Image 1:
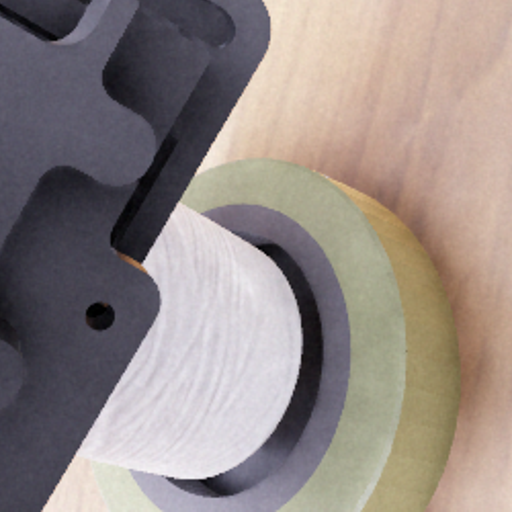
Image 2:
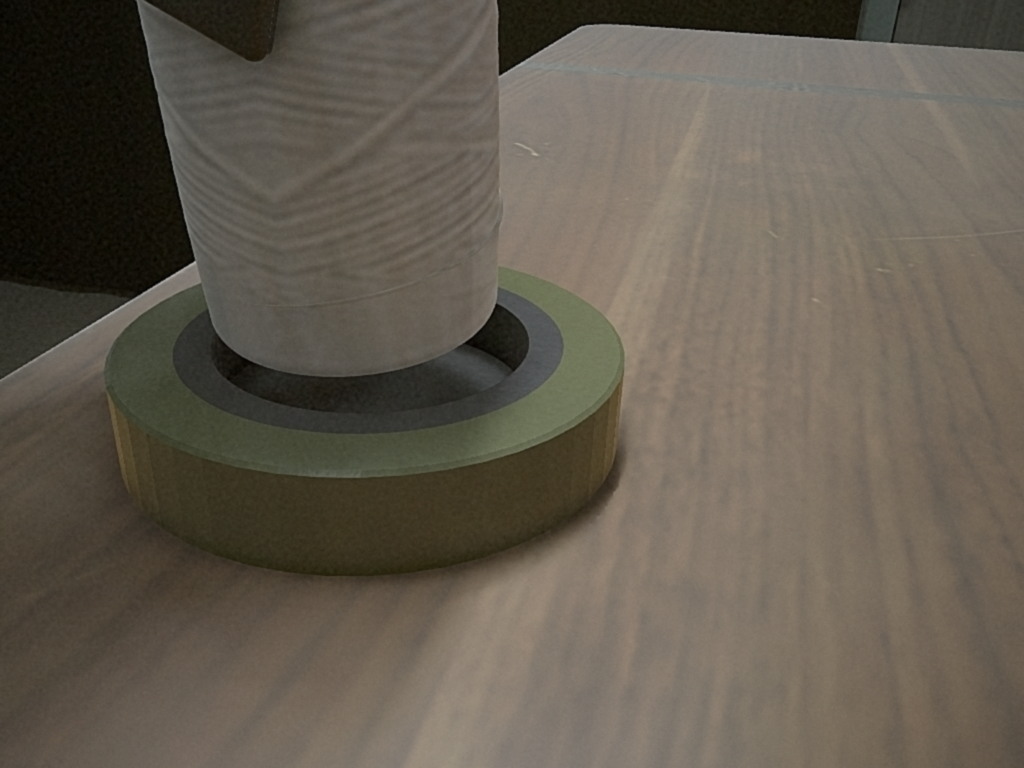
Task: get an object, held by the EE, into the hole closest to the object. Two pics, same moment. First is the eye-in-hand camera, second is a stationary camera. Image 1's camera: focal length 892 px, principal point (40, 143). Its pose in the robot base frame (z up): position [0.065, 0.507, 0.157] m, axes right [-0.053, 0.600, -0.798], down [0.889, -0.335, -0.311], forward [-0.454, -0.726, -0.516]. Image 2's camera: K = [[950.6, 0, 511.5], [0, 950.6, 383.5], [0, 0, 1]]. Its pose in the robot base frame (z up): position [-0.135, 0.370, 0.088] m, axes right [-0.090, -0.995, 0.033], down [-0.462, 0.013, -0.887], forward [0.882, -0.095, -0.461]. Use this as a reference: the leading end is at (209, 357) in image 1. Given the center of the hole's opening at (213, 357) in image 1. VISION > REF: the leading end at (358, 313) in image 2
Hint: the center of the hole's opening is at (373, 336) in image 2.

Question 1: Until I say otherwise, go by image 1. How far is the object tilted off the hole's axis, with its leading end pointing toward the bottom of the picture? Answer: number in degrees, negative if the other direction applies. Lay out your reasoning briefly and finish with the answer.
Leading end at (209, 357)
10 mm back along its center line: (176, 344)
If it were straight, that would be at (173, 348)
The difference has a component of 4.1 px toward the top of the picture
At about 5.11 px/mm, that's 4.1 / 5.11 = 0.8 mm
Its back end leans asin(0.8 / 10) = 5° that way, so its leading end points toward the bottom of the picture
Answer: 5
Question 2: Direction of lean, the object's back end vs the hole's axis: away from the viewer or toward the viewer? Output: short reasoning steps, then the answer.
If it were straight, the object would be seen about 45° from end-on
It's seen about 43° from end-on
Its back end leans 45 - 43 = 2° toward the viewer, so its leading end points away from the viewer
Answer: Toward
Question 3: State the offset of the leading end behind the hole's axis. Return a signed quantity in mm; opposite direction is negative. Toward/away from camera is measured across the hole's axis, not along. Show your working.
Image 1: leading end at (209, 357), hole at (213, 357)
Image 2: leading end at (358, 313), hole at (373, 336)
Let g be the gap along the axis, d the offset away from image 1's camera, and s the offset downward in image 1
s ≈ 0.2 mm
In image 1 it looks 0.9 mm out along the axis: 0.7 g + 0.71 d = 0.9
In image 2 it looks 4.1 mm out along the axis: 0.91 g - 0.16 d + 0.38 s = 4.1
Solving: g = 4.0 mm, d = -2.6 mm
Answer: -2.6
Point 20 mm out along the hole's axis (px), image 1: (143, 338)
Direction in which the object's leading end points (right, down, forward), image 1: [0.76, 0.39, 0.53]
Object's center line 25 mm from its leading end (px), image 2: (342, 175)
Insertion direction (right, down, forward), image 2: [-0.03, 0.89, 0.46]
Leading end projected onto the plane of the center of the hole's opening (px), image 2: (359, 334)
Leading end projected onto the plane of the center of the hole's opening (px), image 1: (222, 361)
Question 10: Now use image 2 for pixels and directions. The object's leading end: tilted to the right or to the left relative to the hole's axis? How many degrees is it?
3 degrees right
